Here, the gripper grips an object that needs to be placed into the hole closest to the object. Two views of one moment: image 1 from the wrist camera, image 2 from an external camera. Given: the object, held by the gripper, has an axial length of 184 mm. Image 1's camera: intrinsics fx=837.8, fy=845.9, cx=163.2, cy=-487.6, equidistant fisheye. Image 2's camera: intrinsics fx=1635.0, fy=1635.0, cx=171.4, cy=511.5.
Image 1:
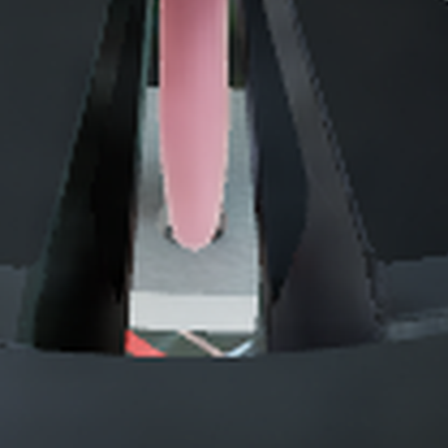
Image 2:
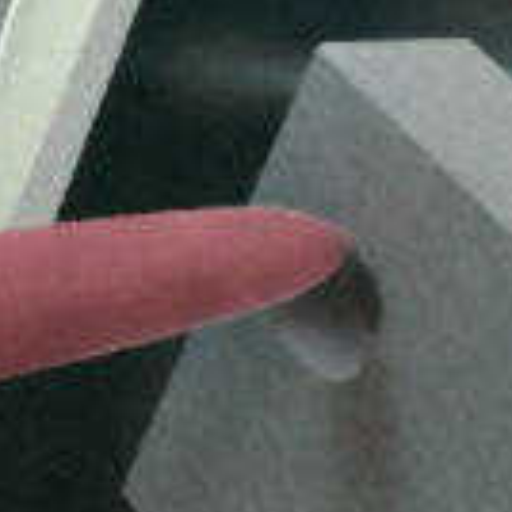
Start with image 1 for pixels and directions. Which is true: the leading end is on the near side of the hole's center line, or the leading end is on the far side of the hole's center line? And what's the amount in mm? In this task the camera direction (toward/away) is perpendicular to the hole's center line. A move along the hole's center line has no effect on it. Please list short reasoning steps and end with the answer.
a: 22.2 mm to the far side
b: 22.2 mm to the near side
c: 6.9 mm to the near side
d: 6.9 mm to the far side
Image 1: leading end at [194, 244], hole at [192, 220]
Image 2: leading end at [339, 241], hole at [324, 304]
Let g be the gap along the axis, d the offset away from image 1's camera, and s the offset to the right in image 1
s ≈ 0.3 mm
In image 1 it looks -5.5 mm out along the axis: 0.48 g + 0.88 d = -5.5
In image 2 it looks -2.2 mm out along the axis: 0.72 g + 0.47 d + 0.52 s = -2.2
Solving: g = 1.3 mm, d = -6.9 mm
Final answer: c
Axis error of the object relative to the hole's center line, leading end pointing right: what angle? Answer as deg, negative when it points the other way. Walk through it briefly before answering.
Leading end at [194, 244]
50 mm back along its center line: [193, 100]
If it were straight, that would be at [192, 112]
The difference has a component of 1.0 px right
At about 6.16 px/mm, that's 1.0 / 6.16 = 0.2 mm
Its back end leans asin(0.2 / 50) = 0° that way
Final answer: 0
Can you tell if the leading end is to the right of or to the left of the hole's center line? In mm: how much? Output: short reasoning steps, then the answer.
Leading end at [194, 244], hole at [192, 220]
Gap along the axis ≈ 1.4 mm
Pushed straight in, it lands at [194, 247]
Its miss has a component of 1.3 px right
Scale that way ≈ 4.93 px/mm
Offset = 1.3 / 4.93 = 0.3 mm
Final answer: right, 0.3 mm
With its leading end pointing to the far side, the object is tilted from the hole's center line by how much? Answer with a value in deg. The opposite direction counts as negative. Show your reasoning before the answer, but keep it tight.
If it were straight, the object would be seen about 27° from end-on
It's seen about 30° from end-on
Its back end leans 30 - 27 = 3° to the far side, so its leading end points to the near side
Final answer: -3
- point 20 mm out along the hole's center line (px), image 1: [192, 174]
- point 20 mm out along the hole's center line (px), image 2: [157, 332]
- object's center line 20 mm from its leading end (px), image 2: [163, 274]
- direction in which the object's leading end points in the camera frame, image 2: [0.79, -0.23, 0.57]
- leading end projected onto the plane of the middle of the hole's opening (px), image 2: [349, 239]
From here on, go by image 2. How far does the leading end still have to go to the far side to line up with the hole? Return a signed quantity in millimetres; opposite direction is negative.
4.4
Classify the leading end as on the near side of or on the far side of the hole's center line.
near side
